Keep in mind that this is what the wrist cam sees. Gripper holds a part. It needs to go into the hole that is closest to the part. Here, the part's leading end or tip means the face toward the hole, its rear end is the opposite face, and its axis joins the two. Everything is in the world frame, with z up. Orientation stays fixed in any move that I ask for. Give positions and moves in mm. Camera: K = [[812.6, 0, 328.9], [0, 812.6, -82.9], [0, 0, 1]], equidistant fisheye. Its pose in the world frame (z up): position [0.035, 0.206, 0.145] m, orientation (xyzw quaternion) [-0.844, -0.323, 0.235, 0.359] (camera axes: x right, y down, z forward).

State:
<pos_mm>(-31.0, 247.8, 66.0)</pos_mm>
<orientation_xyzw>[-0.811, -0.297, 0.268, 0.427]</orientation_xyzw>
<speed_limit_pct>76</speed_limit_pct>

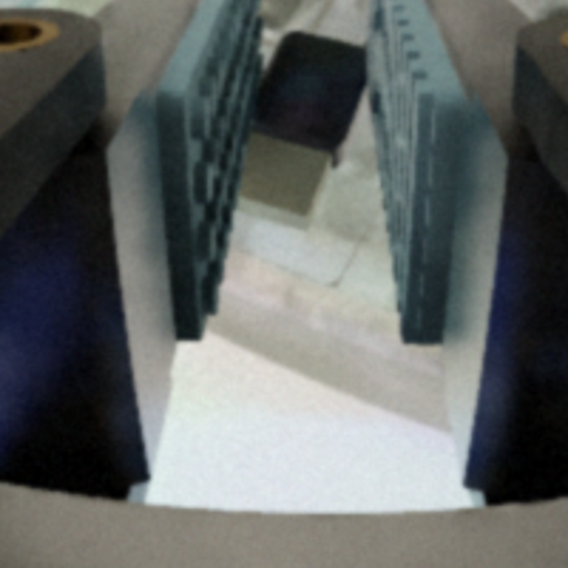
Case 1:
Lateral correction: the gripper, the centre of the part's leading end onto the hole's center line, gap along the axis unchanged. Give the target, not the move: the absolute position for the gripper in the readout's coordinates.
(-31.0, 250.4, 66.0)
